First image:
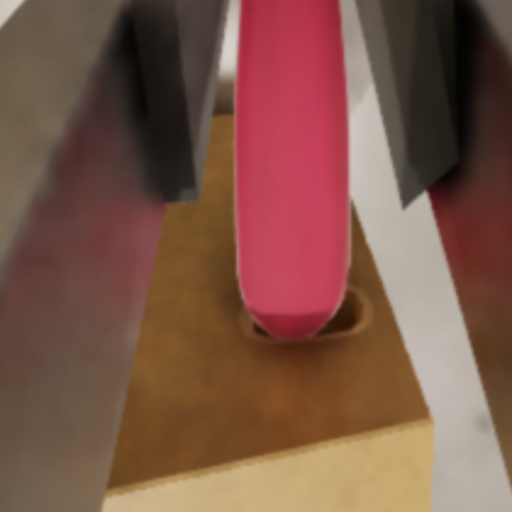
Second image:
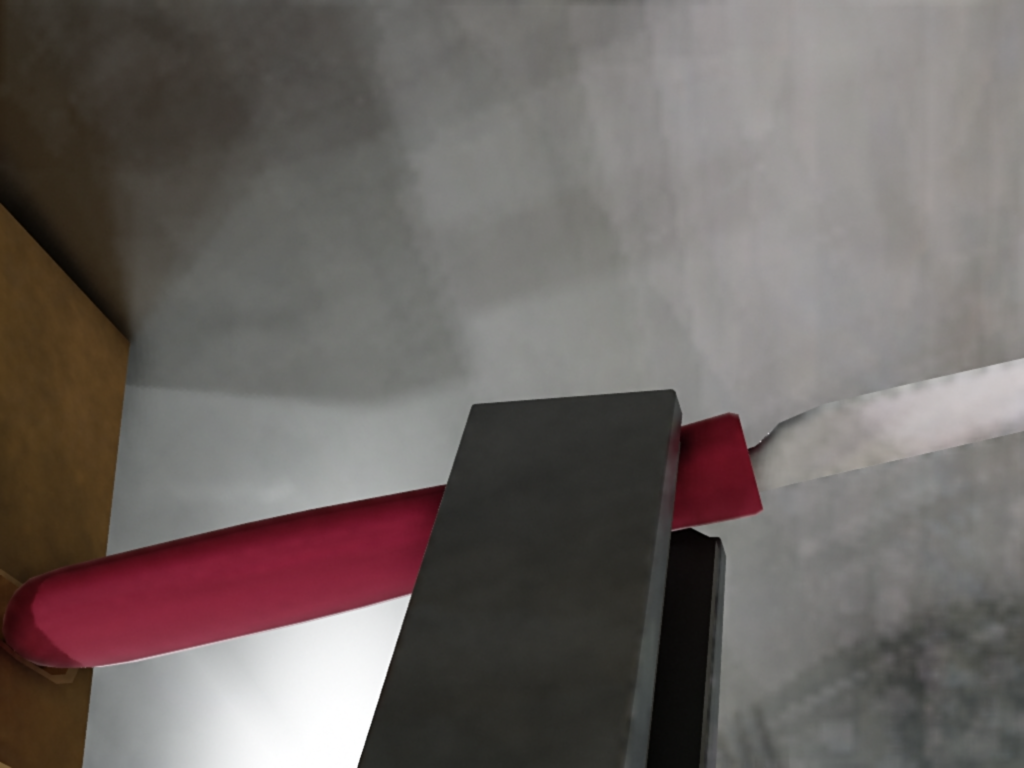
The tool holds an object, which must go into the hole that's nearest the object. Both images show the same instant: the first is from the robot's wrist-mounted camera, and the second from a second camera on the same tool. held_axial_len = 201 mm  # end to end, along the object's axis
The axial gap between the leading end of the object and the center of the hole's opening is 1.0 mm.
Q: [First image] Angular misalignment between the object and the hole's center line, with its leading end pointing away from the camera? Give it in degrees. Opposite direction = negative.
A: 3
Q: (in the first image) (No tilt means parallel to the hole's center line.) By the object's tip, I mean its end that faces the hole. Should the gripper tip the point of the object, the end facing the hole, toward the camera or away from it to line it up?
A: Toward the camera
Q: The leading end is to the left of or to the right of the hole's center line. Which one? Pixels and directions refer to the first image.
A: left
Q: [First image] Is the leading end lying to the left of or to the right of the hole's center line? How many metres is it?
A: left, 0.0023 m
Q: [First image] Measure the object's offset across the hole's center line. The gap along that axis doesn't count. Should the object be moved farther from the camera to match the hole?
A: Yes
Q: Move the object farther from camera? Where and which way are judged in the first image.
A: Yes
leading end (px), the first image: [294, 327]
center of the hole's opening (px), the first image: [306, 311]
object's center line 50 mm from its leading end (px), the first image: [292, 83]
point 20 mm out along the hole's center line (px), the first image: [306, 218]
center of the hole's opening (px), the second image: [25, 624]
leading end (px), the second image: [14, 636]
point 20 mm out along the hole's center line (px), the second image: [155, 589]
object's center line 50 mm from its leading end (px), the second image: [358, 556]
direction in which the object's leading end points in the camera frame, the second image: [-0.95, 0.24, 0.19]
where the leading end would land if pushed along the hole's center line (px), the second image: [8, 637]
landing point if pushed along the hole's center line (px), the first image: [294, 331]
